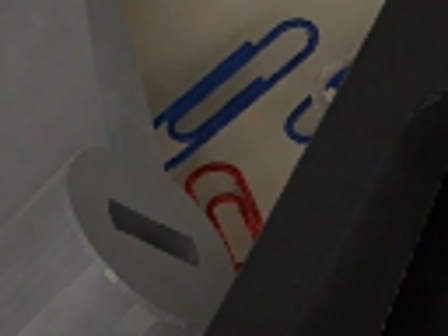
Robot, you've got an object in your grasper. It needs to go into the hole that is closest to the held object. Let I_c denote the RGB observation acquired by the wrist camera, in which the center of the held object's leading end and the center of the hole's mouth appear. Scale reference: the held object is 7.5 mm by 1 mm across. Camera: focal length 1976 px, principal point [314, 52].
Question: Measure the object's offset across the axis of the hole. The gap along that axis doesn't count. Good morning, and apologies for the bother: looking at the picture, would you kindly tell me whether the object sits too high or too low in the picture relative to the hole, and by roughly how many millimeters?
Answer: Too low, by 2 mm

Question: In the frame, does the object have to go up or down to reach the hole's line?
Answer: It has to go up in the frame.

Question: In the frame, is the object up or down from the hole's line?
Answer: It's down from the line in the frame.

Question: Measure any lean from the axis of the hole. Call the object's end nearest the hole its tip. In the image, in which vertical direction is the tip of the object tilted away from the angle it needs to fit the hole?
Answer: Up

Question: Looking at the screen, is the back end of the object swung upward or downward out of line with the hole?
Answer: downward

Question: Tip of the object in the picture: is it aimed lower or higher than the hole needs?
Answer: higher

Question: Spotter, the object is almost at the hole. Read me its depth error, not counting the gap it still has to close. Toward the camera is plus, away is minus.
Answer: -2 mm

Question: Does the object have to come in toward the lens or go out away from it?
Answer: in

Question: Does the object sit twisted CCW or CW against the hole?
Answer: It sits twisted 8° CW.

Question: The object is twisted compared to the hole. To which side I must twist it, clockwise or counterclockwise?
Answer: Counterclockwise

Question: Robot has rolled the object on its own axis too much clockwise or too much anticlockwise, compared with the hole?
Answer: clockwise
